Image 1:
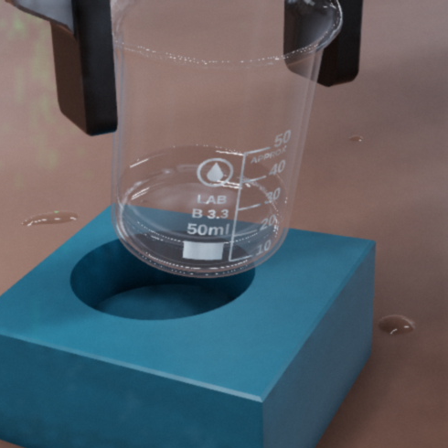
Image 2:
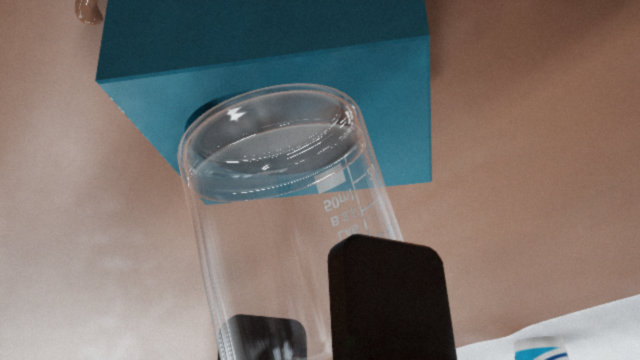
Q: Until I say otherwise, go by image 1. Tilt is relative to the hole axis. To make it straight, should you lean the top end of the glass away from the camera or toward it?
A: away
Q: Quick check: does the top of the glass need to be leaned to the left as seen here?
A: Yes.
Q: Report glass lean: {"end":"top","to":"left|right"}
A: {"end":"top","to":"right"}
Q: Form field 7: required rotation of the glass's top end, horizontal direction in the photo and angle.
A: Left, 7°
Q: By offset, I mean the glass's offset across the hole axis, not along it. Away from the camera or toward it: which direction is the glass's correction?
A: Toward the camera.
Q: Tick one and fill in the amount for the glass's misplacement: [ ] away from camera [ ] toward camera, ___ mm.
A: Away from camera, 12.3 mm
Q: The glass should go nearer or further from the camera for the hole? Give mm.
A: Nearer, 12.3 mm.
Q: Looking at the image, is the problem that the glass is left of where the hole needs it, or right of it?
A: It's right of it.
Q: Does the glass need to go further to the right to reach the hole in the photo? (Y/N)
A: N
